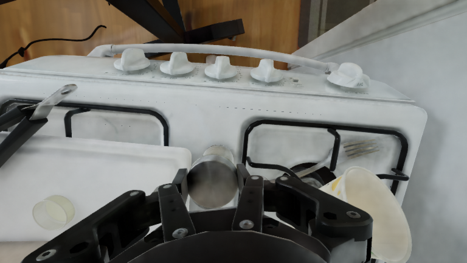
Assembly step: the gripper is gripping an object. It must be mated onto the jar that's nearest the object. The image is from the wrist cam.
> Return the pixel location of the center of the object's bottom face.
[213, 177]
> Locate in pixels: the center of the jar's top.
[210, 192]
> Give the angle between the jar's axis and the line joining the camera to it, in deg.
31
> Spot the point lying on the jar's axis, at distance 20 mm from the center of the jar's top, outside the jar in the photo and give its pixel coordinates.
[207, 204]
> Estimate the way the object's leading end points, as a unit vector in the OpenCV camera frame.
[0.02, -0.20, 0.98]
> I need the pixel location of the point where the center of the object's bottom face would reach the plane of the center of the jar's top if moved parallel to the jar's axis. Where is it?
[214, 175]
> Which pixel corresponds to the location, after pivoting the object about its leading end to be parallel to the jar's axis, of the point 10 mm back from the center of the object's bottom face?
[212, 182]
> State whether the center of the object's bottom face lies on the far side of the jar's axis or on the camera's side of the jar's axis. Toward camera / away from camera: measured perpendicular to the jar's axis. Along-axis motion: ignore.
Camera's side
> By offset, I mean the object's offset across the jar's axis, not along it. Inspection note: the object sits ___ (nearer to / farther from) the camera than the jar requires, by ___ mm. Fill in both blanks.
Nearer to, 17.2 mm
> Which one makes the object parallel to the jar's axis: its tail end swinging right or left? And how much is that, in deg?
1° right
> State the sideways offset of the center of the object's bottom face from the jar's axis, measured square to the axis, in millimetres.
17.2
